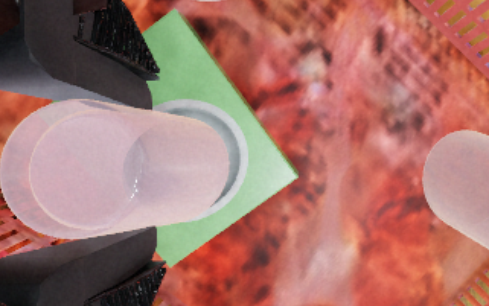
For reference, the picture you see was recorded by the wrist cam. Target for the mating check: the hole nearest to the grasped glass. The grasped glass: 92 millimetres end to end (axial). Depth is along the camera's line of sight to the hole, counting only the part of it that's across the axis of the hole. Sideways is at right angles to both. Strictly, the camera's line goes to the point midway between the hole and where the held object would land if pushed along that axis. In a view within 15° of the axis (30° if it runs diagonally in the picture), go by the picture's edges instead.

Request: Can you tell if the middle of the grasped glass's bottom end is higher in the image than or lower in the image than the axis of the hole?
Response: Lower

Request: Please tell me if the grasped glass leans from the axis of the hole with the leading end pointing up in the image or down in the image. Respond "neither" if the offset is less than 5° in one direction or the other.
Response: Down

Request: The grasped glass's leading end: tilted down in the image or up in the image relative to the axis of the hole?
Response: Down

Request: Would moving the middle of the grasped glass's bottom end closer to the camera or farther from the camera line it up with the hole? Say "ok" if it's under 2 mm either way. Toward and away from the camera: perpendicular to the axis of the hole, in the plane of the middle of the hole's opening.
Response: Closer

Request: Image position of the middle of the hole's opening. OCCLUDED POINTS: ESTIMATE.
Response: [182, 162]

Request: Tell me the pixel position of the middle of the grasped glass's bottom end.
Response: [174, 170]

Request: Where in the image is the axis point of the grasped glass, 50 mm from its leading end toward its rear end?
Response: [128, 171]

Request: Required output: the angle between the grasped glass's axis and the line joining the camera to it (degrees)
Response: 22°

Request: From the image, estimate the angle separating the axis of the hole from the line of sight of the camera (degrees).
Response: 18°

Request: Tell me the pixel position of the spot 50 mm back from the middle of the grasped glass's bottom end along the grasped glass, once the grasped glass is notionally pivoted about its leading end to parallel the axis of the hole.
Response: [142, 190]

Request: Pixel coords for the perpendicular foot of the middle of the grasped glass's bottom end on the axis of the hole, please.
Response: [178, 165]

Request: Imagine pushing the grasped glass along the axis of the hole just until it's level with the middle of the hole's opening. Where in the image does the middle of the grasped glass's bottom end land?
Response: [178, 168]

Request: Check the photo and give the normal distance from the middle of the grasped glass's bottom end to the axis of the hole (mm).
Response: 3.9 mm
